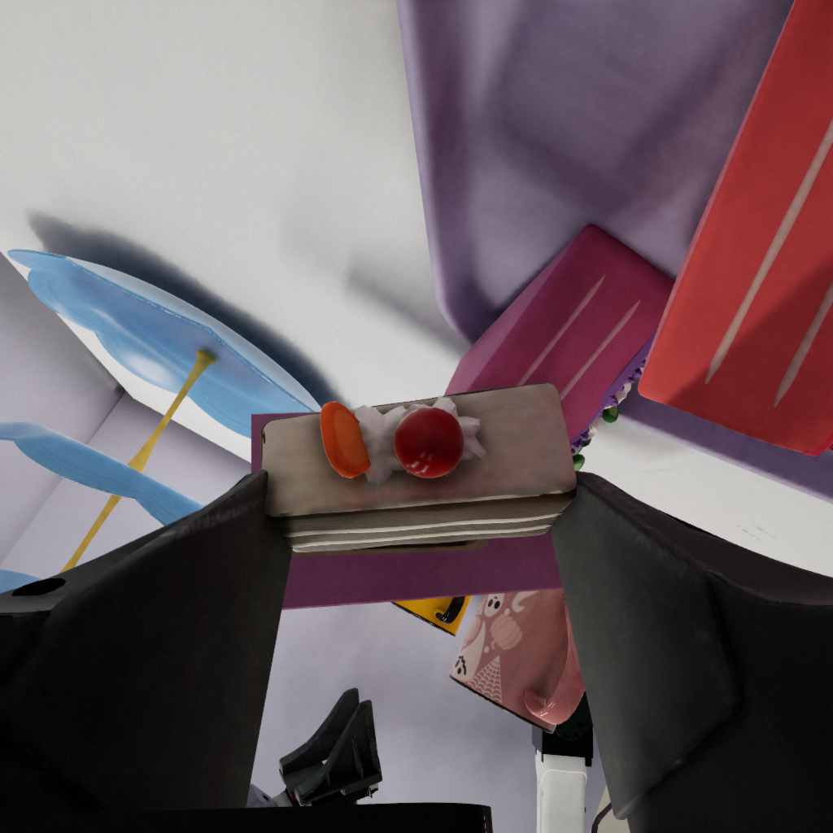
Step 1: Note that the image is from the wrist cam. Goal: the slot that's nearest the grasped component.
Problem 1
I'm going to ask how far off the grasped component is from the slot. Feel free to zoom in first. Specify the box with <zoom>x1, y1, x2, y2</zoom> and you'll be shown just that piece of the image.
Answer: <zoom>240, 280, 670, 710</zoom>
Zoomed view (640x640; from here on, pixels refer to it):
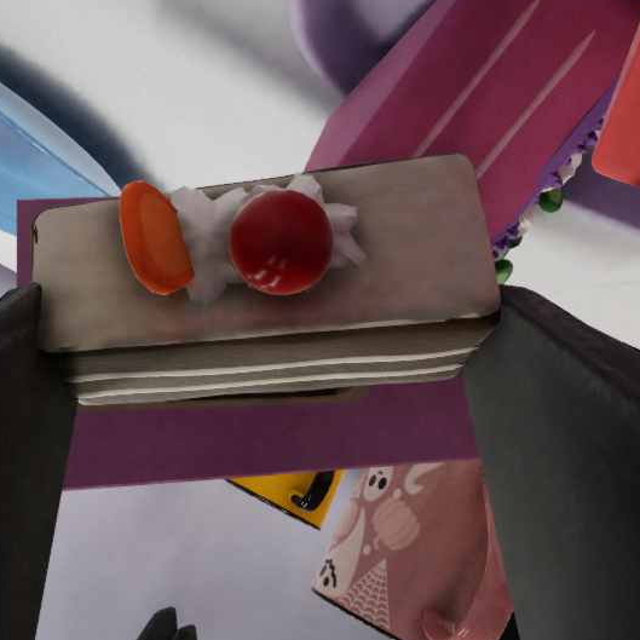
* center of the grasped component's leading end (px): (260, 322)
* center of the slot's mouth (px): (218, 344)
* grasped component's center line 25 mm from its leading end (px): (261, 276)
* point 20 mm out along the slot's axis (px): (225, 333)
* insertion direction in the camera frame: [-0.12, 0.27, 0.96]
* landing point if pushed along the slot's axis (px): (226, 362)
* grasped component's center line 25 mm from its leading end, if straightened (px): (281, 299)

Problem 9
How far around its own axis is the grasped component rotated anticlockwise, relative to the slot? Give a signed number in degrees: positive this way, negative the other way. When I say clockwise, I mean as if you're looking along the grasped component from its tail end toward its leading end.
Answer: 1

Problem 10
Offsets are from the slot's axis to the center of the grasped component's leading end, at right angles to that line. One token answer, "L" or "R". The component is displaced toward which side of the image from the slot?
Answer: R

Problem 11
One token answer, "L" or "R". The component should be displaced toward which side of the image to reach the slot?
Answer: L

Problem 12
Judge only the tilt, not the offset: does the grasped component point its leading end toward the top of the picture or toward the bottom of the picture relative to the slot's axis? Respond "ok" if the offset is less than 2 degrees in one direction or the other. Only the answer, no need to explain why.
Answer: down

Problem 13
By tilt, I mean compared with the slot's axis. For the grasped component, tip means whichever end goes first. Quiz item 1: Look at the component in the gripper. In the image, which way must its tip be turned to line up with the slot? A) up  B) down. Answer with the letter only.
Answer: A

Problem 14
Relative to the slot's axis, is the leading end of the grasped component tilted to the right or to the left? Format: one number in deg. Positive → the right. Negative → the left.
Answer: 7

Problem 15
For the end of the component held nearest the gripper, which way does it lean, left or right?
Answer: left

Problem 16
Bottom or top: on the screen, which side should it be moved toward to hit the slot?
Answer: top

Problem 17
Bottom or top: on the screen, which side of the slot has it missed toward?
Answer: bottom
